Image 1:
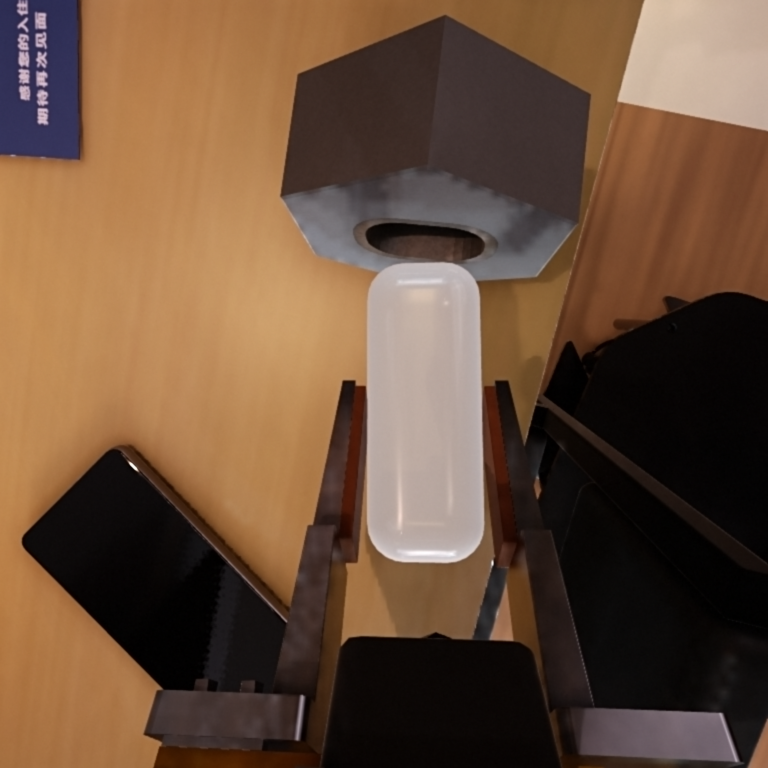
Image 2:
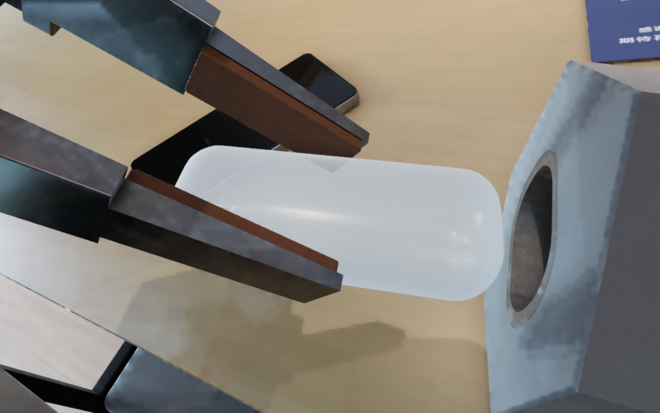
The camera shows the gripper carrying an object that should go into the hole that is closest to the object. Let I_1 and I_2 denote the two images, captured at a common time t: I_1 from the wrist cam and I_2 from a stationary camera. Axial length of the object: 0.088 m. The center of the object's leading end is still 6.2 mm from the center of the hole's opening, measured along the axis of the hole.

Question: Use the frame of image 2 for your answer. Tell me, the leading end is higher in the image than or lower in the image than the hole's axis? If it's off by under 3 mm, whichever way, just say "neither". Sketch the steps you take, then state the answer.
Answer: Leading end at (498, 238), hole at (529, 237)
Gap along the axis ≈ 6.2 mm
Pushed straight in, it lands at (524, 244)
Its miss has a component of 7.5 px down in the image
Scale that way ≈ 4.05 px/mm
Offset = 7.5 / 4.05 = 1.9 mm
Answer: neither
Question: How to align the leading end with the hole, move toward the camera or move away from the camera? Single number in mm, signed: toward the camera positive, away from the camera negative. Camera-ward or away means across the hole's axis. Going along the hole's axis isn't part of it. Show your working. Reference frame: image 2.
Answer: Image 2: leading end at (498, 238), hole at (529, 237)
Image 1: leading end at (422, 266), hole at (424, 243)
Let g be the gap along the axis, d the offset away from image 2's camera, and s the offset downward in image 2
s ≈ 1.9 mm
In image 2 it looks 6.7 mm out along the axis: 0.97 g + 0.25 d = 6.7
In image 1 it looks 0.3 mm across the axis (right is positive): -0.51 d + 0.86 s = 0.3
Solving: g = 6.2 mm, d = 2.6 mm
Answer: 2.6
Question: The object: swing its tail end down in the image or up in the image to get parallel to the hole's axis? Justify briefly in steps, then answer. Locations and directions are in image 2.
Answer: Leading end at (498, 238)
50 mm back along its center line: (307, 215)
If it were straight, that would be at (313, 197)
The difference has a component of 18.4 px down in the image
At about 3.58 px/mm, that's 18.4 / 3.58 = 5.1 mm
Its tail end leans asin(5.1 / 50) = 6° that way, so its leading end points up in the image
Answer: Up
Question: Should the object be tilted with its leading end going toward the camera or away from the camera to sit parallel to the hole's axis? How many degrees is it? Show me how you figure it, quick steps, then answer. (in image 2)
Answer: Leading end at (498, 238)
50 mm back along its center line: (307, 215)
If it were straight, that would be at (313, 197)
The difference has a component of 3.6 px toward the camera
At about 0.99 px/mm, that's 3.6 / 0.99 = 3.6 mm
Its tail end leans asin(3.6 / 50) = 4° that way, so its leading end points away from the camera
Answer: Toward, 4°
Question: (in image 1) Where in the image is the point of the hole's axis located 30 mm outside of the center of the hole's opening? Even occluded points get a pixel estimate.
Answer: (412, 340)
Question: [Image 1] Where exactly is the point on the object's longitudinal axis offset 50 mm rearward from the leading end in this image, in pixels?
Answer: (424, 429)
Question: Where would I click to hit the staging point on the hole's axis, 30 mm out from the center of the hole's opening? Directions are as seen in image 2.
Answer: (407, 210)
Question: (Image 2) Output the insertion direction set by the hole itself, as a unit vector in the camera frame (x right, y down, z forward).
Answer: [0.95, 0.21, -0.23]
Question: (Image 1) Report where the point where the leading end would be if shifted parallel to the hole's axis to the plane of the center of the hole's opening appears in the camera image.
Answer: (425, 247)
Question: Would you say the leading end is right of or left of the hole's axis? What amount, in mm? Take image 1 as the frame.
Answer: Right, 0.3 mm
